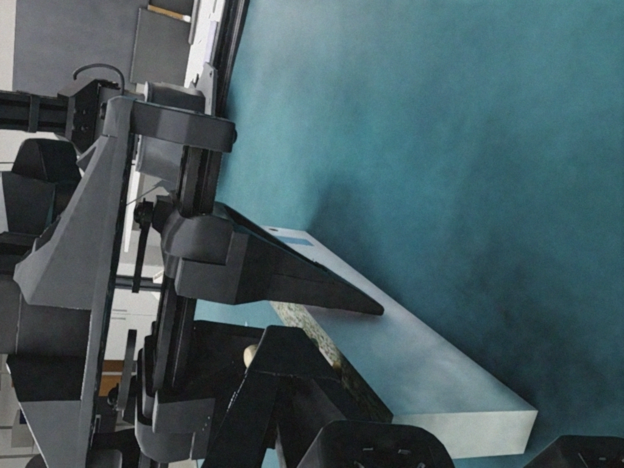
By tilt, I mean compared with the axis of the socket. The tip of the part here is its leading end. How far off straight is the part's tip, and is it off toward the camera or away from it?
6°, away from the camera

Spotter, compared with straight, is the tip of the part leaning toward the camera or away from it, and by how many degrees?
Away from the camera, 6°

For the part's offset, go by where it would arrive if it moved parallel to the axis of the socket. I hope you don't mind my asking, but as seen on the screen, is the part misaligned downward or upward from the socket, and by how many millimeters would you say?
Upward, 8.2 mm

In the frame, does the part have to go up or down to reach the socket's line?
It has to go down in the frame.

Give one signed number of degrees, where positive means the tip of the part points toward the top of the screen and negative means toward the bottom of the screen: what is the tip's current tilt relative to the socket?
9
